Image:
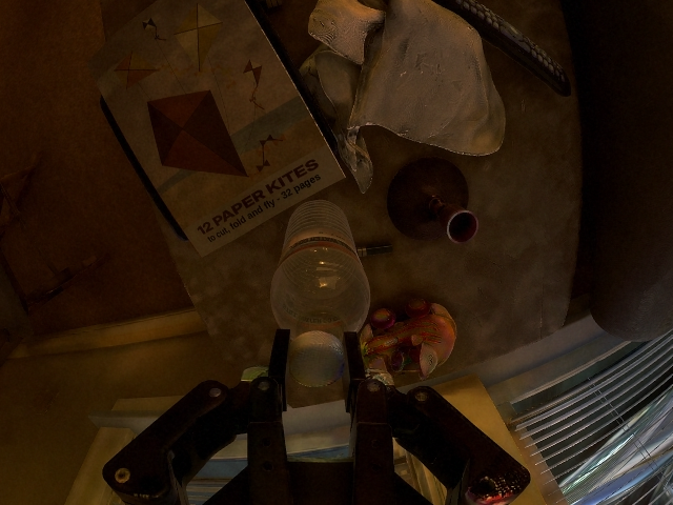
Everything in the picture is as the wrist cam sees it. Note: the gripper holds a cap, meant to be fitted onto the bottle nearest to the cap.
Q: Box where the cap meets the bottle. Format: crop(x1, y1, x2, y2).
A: crop(240, 310, 350, 420)
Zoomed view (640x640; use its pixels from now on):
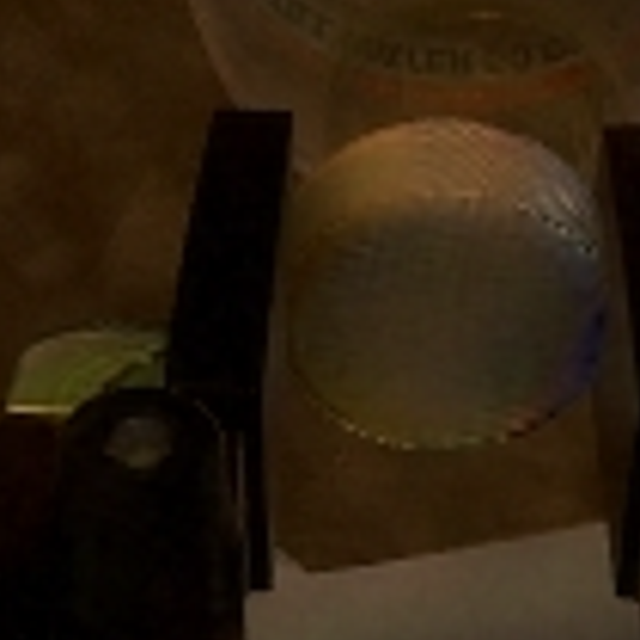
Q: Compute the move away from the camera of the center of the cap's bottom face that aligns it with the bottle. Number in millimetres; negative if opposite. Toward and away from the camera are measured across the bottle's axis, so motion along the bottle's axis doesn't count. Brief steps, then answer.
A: Leading end at (443, 256), bottle at (477, 198)
Gap along the axis ≈ 7.7 mm
Pushed straight on, it lands at (442, 199)
Its miss has a component of 0.5 px away from the camera
Scale that way ≈ 8.38 px/mm
Offset = 0.5 / 8.38 = 0.1 mm
So: -0.1
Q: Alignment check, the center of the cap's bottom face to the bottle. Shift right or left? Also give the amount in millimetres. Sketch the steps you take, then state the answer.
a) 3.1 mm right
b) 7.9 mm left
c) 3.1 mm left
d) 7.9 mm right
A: Leading end at (443, 256), bottle at (477, 198)
Gap along the axis ≈ 7.7 mm
Pushed straight on, it lands at (442, 199)
Its miss has a component of 34.7 px left
Scale that way ≈ 11.06 px/mm
Offset = 34.7 / 11.06 = 3.1 mm
So: a
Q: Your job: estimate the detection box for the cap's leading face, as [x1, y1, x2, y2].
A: [276, 118, 610, 379]
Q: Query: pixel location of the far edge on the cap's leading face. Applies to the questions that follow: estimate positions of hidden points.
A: (447, 379)
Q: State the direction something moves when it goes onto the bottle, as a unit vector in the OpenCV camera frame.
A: [-0.06, -0.41, 0.91]
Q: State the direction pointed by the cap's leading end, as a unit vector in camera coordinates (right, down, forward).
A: [-0.07, -0.34, 0.94]
